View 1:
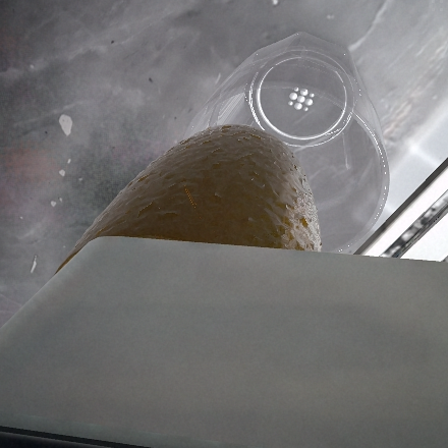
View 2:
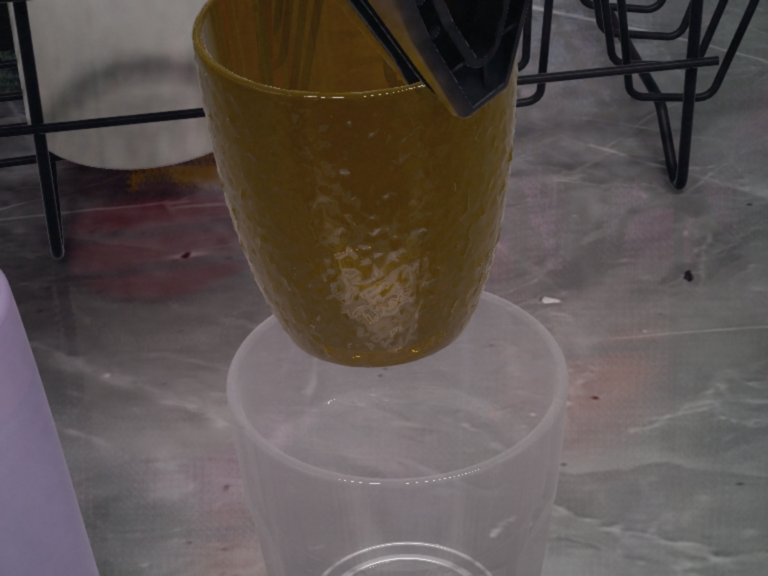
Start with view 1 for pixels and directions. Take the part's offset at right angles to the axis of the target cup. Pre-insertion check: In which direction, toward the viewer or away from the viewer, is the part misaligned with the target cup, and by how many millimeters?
Toward the viewer, 2 mm
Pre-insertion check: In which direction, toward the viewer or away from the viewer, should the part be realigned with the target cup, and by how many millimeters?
Away from the viewer, 2 mm
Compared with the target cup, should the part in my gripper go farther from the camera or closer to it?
It should go farther from the camera.
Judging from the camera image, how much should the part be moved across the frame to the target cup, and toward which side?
14 mm toward the right
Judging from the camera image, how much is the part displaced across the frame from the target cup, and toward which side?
14 mm toward the left
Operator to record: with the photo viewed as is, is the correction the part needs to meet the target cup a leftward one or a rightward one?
Rightward
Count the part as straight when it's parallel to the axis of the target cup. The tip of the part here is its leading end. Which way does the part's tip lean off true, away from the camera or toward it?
Toward
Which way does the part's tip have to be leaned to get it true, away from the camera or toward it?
Away
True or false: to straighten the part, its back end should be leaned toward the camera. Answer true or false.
true
